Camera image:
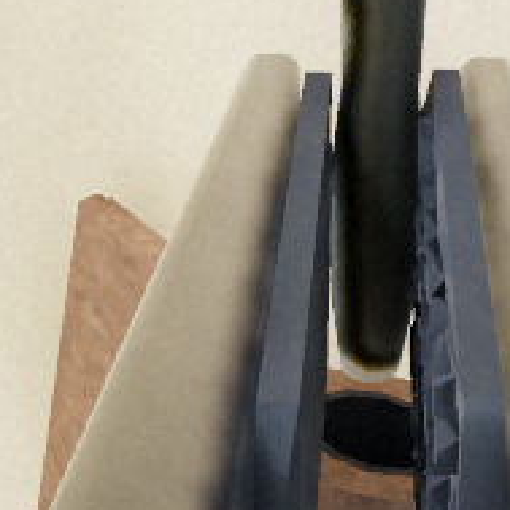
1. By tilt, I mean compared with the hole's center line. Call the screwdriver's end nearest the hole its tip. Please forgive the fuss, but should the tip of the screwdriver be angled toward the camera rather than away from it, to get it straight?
Yes
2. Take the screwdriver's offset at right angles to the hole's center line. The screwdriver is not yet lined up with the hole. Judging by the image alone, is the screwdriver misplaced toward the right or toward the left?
Toward the left
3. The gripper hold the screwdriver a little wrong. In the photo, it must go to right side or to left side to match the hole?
Right side
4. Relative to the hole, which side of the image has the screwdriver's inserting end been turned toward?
Right
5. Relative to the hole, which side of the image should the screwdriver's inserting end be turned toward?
Left
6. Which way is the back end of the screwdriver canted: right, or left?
It's canted left.
